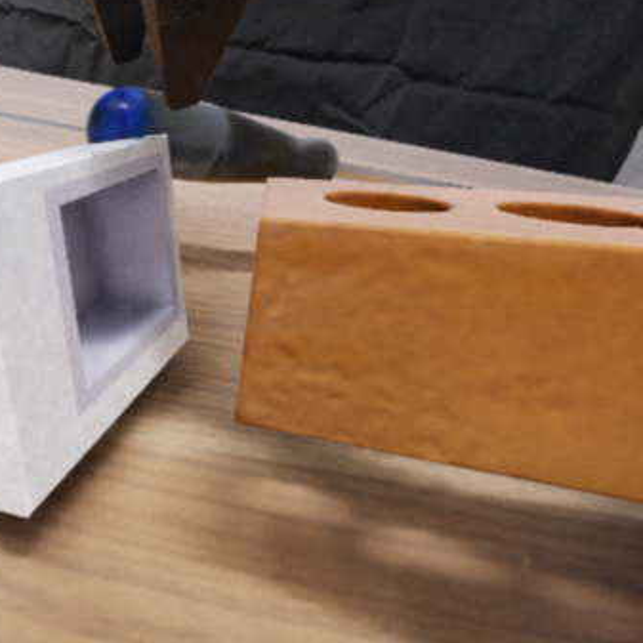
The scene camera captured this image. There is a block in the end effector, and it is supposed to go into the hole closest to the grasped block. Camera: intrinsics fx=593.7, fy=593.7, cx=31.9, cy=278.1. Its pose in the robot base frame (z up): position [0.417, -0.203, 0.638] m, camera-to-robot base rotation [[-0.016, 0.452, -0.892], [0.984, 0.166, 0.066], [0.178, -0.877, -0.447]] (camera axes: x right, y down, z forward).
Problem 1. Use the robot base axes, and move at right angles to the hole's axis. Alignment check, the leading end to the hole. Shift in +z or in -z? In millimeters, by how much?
+z, 3 mm

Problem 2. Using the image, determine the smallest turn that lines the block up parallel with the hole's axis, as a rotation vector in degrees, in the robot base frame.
[11, -2, -10]

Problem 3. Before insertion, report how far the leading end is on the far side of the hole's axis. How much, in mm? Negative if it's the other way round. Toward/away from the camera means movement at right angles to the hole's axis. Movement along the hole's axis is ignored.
-3

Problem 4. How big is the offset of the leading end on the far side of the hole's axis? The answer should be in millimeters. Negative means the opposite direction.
-3

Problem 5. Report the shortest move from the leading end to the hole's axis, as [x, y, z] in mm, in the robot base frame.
[-4.1, 1.3, 2.6]

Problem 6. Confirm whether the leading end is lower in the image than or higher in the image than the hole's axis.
lower

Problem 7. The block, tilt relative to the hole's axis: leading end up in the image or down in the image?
up

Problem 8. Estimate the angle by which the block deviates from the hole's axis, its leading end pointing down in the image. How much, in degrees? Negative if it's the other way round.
-7

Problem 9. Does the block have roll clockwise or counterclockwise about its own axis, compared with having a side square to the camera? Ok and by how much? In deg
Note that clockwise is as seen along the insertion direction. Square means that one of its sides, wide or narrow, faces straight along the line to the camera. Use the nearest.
counterclockwise, 17 degrees

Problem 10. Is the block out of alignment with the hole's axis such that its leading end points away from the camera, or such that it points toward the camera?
toward
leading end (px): x=252, y=283
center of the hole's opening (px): x=126, y=266
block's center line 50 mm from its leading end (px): x=551, y=319
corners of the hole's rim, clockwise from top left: x=59, y=205, x=157, y=168, x=173, y=309, x=87, y=389
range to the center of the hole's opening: 14.4 cm
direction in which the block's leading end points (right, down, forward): [-0.93, -0.12, 0.35]
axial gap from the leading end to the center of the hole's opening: 30 mm
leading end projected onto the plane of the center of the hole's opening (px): x=120, y=282
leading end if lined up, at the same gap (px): x=256, y=265
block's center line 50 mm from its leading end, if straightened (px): x=577, y=286
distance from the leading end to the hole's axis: 5 mm
